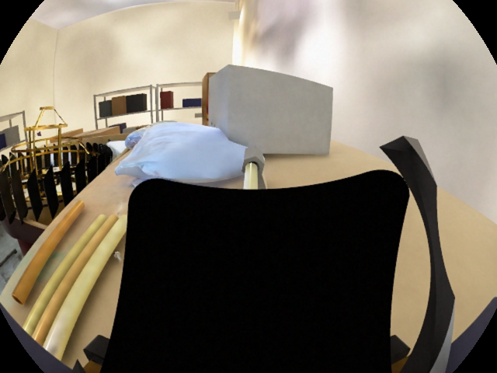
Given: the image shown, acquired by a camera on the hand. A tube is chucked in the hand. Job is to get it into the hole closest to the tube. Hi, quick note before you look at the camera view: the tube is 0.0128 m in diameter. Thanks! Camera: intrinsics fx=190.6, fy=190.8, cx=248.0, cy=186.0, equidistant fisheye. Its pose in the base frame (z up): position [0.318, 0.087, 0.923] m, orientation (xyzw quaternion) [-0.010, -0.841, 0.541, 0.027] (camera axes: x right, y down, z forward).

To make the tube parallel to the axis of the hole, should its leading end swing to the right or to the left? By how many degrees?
Left, 1 degree
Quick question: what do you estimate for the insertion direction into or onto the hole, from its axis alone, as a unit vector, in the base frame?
[-0.07, -1.00, 0.00]
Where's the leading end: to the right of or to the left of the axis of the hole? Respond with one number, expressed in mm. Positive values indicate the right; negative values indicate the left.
-2
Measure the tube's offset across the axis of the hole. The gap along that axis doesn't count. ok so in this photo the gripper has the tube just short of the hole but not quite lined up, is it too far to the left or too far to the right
too far to the left
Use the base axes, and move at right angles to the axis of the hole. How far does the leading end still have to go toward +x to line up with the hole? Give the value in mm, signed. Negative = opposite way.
-2
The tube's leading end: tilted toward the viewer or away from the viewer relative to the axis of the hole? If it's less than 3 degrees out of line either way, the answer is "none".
Toward
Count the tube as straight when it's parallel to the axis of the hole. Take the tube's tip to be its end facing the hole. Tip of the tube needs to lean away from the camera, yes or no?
Yes
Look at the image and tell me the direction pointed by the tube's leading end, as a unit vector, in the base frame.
[-0.07, -0.98, 0.16]
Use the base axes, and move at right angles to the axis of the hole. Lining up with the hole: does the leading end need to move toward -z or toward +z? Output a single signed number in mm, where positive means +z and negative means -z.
0
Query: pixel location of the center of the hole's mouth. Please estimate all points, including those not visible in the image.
[252, 167]
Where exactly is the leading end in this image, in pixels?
[251, 168]
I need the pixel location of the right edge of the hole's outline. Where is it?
[259, 167]
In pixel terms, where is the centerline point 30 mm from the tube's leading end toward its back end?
[250, 183]
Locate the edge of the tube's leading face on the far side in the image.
[251, 173]
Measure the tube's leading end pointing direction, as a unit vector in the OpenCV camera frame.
[0.03, -0.55, 0.83]
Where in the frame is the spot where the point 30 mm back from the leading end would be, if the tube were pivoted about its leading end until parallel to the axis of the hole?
[251, 178]
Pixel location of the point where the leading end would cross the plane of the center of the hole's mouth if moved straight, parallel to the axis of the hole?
[251, 167]
